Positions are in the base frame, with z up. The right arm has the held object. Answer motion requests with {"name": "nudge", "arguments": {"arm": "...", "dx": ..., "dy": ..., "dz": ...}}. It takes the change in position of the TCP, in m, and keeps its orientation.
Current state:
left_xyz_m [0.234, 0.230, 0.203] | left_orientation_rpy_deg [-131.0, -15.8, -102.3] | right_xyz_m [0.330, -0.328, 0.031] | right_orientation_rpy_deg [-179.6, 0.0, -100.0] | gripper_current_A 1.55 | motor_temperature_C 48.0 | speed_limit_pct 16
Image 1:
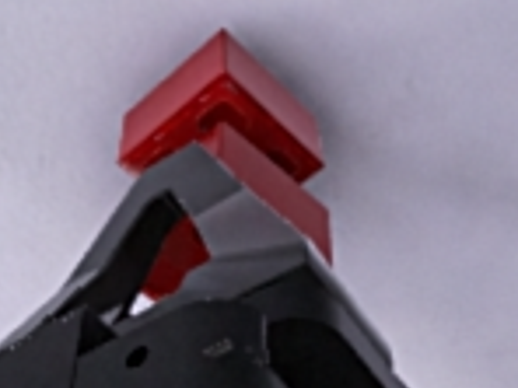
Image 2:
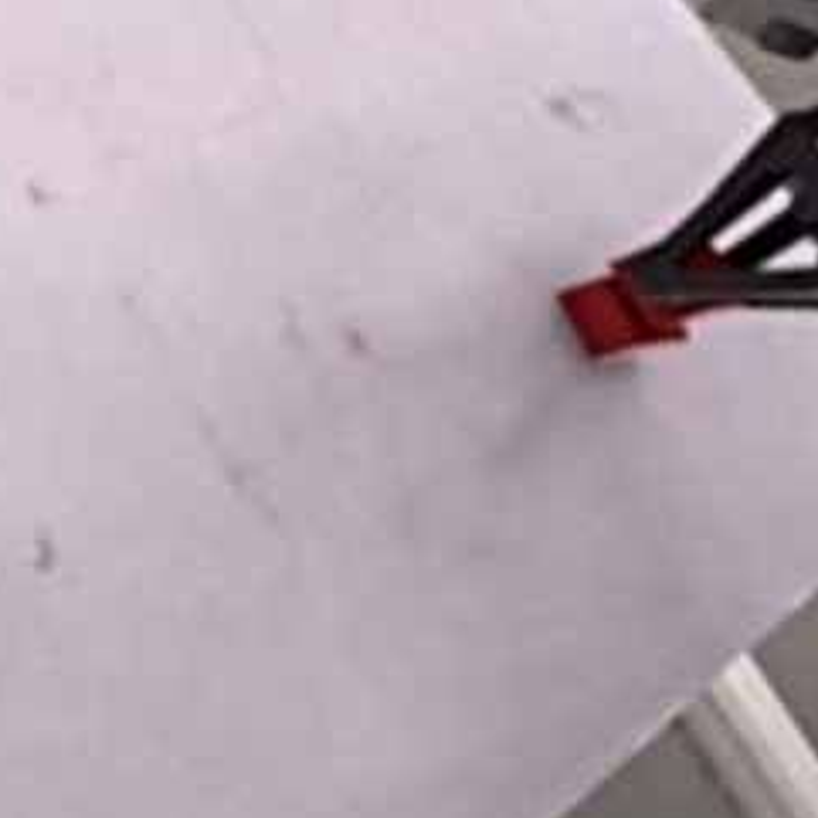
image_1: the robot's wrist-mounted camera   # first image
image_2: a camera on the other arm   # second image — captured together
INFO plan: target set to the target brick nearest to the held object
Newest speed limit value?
16%
